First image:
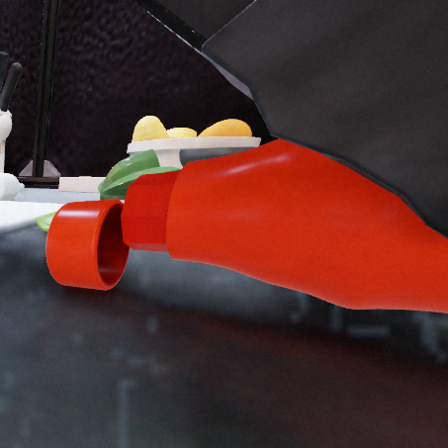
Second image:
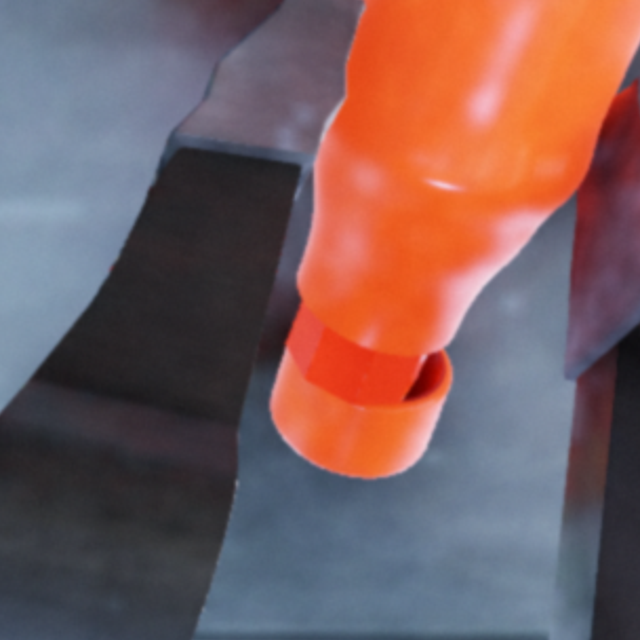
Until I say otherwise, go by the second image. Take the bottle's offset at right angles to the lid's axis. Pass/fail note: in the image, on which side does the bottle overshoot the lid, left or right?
Left
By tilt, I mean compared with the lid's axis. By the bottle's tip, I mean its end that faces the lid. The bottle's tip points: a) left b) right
a
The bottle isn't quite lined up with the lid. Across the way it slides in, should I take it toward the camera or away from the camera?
away
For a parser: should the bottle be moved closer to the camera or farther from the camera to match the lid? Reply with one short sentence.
It should be moved farther from the camera.
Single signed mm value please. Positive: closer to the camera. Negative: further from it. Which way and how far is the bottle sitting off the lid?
7.4
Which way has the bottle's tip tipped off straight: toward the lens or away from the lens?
Toward the lens, by 2°.
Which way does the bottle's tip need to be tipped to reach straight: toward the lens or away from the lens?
Away from the lens, by 2°.
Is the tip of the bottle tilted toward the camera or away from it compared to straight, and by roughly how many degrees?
Toward the camera, 2°
